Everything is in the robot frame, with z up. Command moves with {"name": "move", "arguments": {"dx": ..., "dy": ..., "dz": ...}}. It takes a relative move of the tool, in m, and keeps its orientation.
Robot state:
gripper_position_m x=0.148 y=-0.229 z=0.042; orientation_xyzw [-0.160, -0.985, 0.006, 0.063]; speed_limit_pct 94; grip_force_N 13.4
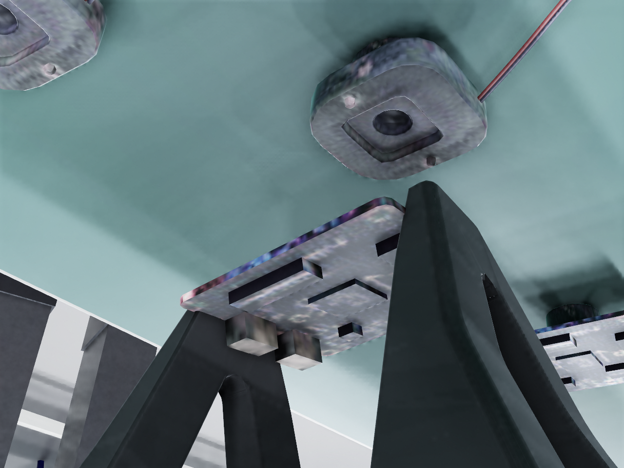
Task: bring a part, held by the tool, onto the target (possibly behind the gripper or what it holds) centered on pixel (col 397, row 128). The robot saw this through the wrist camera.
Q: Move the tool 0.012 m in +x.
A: {"name": "move", "arguments": {"dx": 0.012, "dy": 0.000, "dz": 0.000}}
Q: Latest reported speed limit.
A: 94%
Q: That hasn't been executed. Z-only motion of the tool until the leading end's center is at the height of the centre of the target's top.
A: {"name": "move", "arguments": {"dx": 0.000, "dy": 0.000, "dz": -0.023}}
